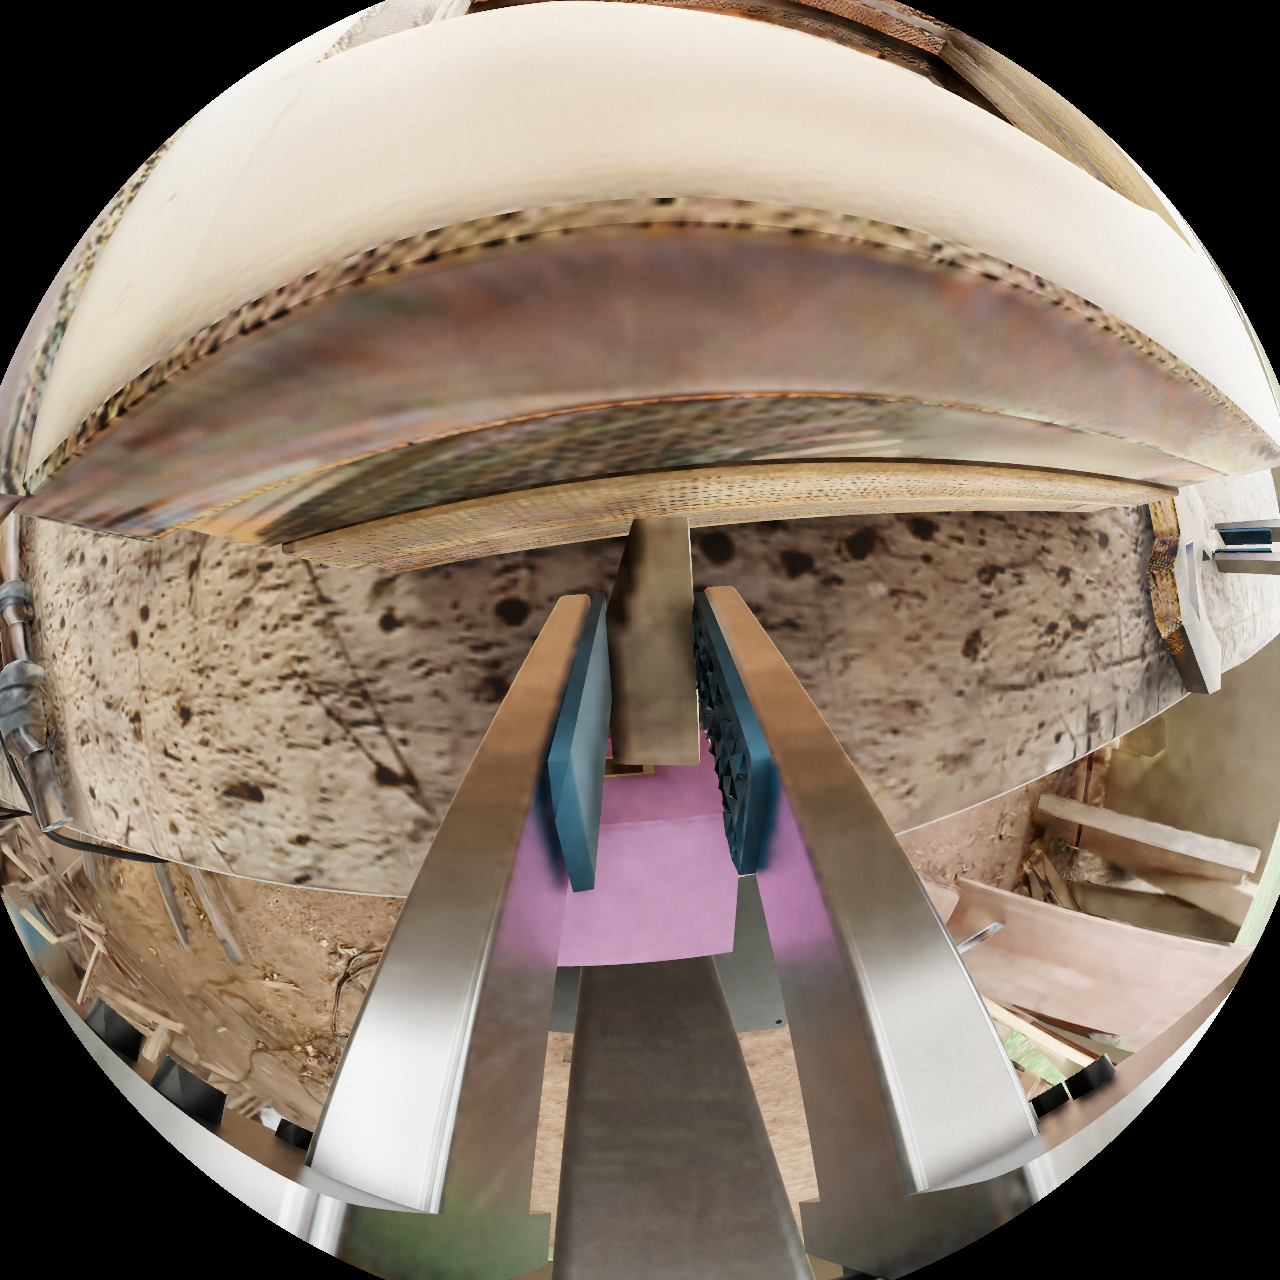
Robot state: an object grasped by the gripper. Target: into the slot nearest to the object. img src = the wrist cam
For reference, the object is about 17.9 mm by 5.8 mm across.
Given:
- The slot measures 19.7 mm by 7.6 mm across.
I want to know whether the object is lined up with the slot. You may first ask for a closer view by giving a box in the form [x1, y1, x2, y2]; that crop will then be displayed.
[450, 400, 890, 840]
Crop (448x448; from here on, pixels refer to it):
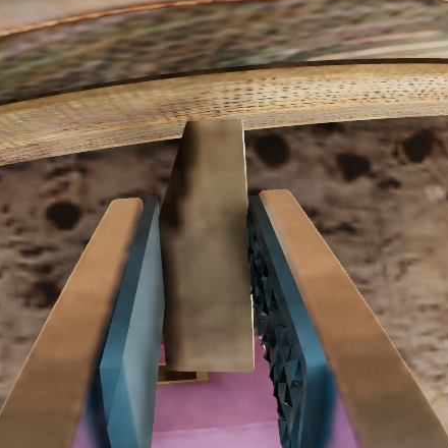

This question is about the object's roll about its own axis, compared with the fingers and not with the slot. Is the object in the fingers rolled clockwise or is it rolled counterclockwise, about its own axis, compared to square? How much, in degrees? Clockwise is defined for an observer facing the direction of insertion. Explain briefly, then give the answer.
Across its leading end, its midline runs from (168, 364) to (254, 365)
Square in the fingers, that would run from (168, 367) to (253, 362)
So it's rolled about 8° clockwise
Final answer: Clockwise, 8°

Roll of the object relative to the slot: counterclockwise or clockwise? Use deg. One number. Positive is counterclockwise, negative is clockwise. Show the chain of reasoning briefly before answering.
Across its leading end, its midline runs from (168, 364) to (254, 365)
Matched to the slot, that would run from (168, 368) to (253, 361)
So it's rolled about 11° clockwise
Final answer: -11

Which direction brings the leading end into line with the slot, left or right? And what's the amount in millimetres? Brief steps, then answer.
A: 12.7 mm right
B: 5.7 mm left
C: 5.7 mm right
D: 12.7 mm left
Leading end at (211, 365), slot at (153, 373)
Gap along the axis ≈ 5.1 mm
Pushed straight in, it lands at (212, 386)
Its miss has a component of 58.0 px right
Scale that way ≈ 4.56 px/mm
Offset = 58.0 / 4.56 = 12.7 mm
Final answer: D

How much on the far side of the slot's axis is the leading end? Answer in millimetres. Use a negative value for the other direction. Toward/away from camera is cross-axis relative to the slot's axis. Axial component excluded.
-7.5

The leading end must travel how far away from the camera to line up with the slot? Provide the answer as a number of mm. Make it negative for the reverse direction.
+7.5
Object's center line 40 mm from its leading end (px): (199, 171)
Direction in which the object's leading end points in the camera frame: [0.06, 0.97, 0.24]
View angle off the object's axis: 62°
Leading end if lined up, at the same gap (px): (150, 354)
